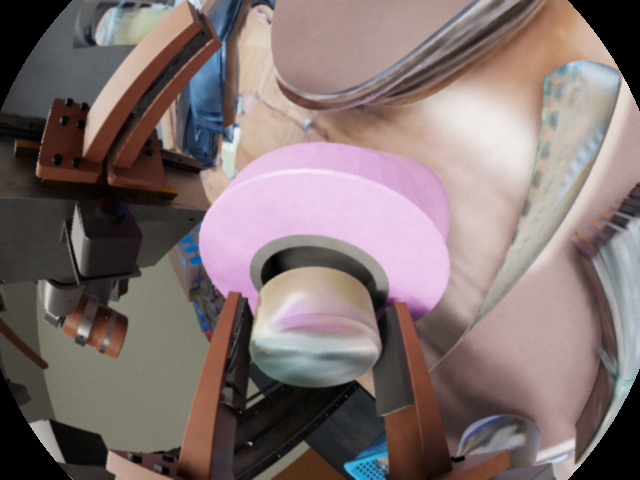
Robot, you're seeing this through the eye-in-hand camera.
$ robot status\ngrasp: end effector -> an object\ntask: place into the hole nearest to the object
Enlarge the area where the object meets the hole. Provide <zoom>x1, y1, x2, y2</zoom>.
<zoom>180, 190, 430, 440</zoom>
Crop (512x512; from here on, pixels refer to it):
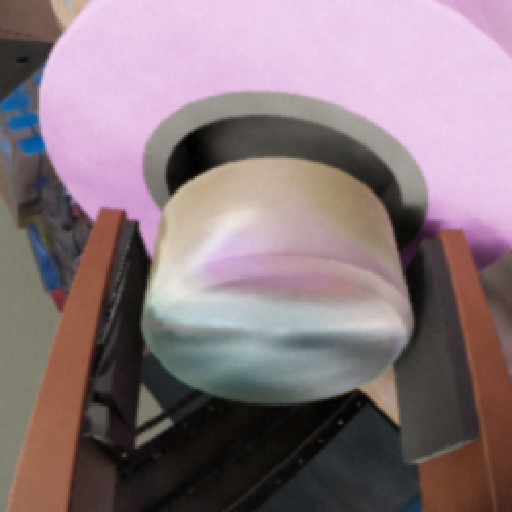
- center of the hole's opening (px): (281, 205)
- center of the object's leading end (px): (275, 253)
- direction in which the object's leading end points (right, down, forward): [-0.03, -0.52, 0.85]
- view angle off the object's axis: 49°
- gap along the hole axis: 9.5 mm
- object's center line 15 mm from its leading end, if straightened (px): (261, 323)
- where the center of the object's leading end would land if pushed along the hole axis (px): (282, 214)
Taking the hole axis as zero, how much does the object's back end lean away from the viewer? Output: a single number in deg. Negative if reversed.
-12
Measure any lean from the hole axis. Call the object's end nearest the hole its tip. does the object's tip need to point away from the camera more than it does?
no
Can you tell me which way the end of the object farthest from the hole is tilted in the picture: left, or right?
Right
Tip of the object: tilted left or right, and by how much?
Left by 9°
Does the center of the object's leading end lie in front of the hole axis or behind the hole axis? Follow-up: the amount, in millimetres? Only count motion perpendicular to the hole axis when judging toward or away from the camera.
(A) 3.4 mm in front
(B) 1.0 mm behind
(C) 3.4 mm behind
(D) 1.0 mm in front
C
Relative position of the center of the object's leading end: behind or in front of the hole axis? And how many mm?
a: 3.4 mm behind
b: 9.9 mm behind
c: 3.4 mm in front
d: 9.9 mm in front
a
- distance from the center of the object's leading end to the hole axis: 3.5 mm
